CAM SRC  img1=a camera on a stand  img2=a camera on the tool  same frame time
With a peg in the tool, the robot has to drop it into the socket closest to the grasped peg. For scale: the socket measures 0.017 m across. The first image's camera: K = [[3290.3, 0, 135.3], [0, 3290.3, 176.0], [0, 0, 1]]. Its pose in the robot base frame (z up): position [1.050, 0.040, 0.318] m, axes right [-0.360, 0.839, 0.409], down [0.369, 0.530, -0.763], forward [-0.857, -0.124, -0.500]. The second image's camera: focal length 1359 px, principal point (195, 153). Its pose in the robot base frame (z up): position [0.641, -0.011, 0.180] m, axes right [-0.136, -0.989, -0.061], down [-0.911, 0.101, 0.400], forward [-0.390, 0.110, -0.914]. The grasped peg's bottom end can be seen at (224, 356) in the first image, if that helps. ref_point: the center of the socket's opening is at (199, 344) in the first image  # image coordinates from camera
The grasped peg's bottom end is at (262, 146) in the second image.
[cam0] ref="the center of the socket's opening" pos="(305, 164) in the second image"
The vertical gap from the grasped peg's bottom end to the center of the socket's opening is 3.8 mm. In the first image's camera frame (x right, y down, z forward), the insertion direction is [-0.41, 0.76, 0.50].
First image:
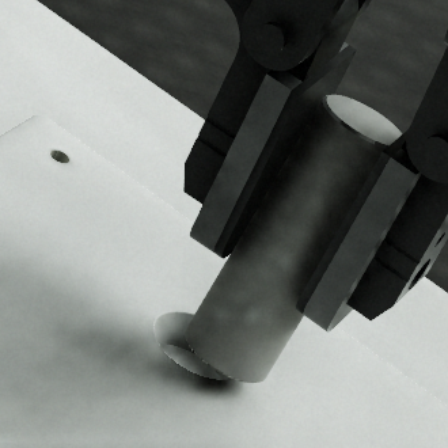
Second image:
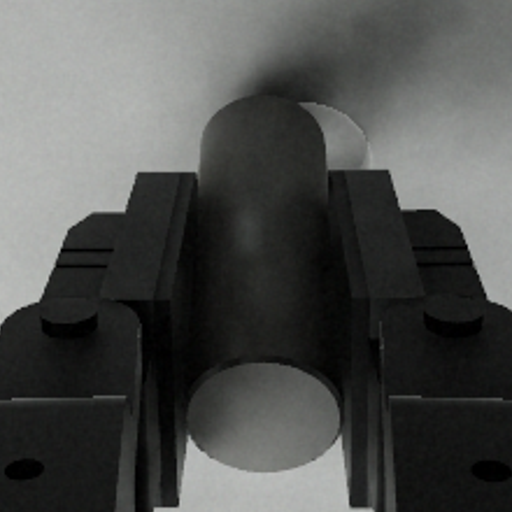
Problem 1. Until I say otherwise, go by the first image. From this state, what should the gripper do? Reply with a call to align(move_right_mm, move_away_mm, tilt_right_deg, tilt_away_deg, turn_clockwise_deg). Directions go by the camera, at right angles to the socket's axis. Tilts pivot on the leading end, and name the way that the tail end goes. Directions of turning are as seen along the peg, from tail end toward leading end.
align(-4.7, 5.3, -1, -10, 0)
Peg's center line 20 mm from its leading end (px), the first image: (281, 262)
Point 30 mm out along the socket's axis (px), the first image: (274, 213)
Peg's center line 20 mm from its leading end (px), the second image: (262, 240)
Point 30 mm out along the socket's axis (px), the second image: (309, 273)
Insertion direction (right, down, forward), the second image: [0.06, -0.40, 0.91]
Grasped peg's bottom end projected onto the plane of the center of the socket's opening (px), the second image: (263, 134)
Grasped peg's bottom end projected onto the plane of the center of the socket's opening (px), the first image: (215, 372)
